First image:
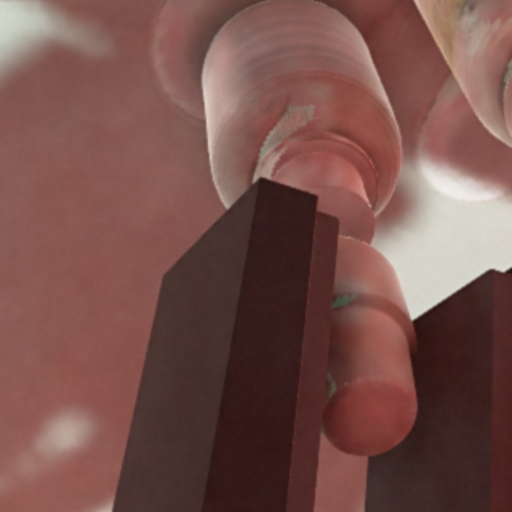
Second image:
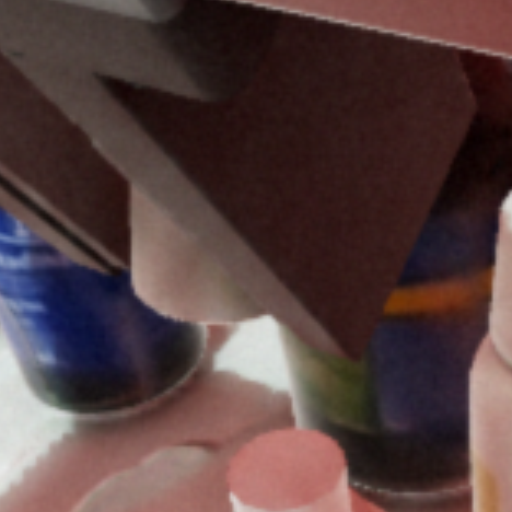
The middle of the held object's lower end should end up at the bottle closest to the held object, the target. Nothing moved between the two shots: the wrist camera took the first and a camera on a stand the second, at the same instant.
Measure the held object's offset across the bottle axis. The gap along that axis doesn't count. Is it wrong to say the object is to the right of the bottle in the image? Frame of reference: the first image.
Yes
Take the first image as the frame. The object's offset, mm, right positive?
-2.5 mm
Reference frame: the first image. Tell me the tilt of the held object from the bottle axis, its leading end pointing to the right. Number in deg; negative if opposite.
-6
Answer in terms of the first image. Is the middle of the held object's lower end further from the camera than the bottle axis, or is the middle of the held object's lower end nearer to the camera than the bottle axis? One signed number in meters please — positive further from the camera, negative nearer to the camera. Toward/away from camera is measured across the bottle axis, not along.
-0.0048
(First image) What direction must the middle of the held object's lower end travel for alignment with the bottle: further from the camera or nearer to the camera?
further
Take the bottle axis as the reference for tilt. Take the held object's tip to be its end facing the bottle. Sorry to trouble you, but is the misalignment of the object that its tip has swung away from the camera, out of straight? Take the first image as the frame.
Yes
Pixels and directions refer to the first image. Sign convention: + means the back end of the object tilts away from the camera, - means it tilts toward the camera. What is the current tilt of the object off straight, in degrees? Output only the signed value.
-4
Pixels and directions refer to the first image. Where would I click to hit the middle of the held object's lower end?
(321, 306)
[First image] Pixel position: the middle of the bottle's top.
(324, 230)
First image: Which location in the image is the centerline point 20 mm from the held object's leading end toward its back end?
(361, 397)
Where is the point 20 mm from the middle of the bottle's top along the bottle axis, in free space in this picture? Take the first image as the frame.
(344, 313)
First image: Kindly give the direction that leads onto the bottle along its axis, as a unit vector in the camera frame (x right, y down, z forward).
[-0.14, -0.45, 0.88]
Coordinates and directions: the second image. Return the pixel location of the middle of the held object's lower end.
(225, 276)
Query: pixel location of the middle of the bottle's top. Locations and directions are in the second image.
(285, 467)
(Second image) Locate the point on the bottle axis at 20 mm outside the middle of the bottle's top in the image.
(255, 331)
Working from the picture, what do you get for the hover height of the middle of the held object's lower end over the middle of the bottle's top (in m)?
0.0242 m
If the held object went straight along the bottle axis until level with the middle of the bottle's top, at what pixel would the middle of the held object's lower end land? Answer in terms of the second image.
(263, 443)
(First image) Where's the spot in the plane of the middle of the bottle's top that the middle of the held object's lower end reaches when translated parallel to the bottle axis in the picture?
(300, 206)
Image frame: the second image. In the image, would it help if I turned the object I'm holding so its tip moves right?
Yes
